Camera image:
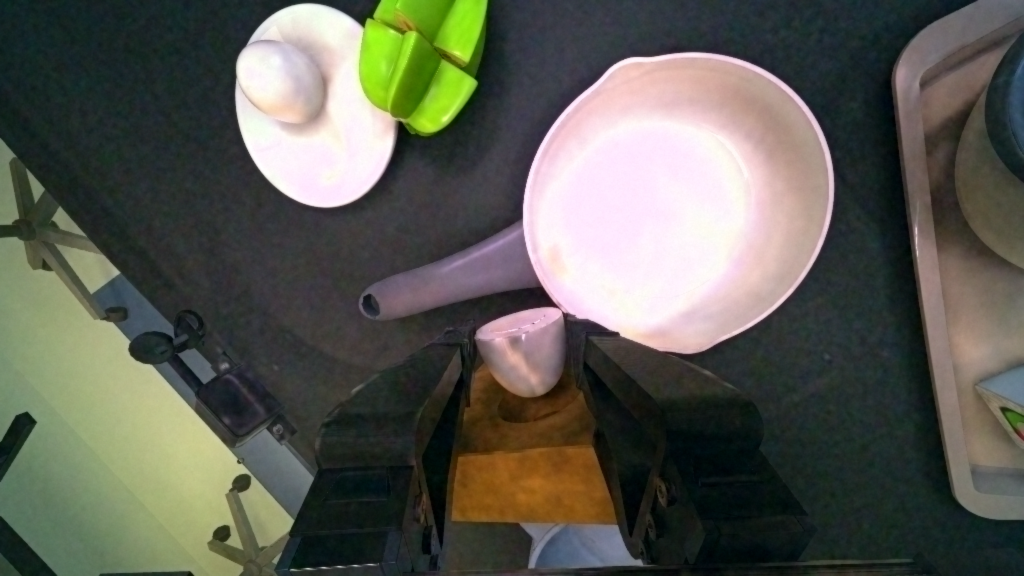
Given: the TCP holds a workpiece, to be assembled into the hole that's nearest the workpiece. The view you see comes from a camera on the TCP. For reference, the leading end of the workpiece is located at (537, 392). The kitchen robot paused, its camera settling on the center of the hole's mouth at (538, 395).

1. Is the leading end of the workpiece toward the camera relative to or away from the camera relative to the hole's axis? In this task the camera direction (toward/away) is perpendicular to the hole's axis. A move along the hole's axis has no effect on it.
toward

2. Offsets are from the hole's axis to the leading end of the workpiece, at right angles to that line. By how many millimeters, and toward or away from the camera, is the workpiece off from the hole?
2 mm toward the camera.

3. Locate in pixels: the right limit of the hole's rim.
(580, 380)

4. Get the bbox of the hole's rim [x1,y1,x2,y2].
[497, 373, 581, 423]

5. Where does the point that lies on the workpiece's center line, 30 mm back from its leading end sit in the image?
(517, 323)

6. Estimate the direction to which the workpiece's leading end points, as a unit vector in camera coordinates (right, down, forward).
[0.27, 0.95, 0.14]

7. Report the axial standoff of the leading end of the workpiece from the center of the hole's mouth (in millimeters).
2 mm

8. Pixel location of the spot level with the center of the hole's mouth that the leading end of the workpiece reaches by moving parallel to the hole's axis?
(539, 397)

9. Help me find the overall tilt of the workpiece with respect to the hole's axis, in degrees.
3.9 degrees
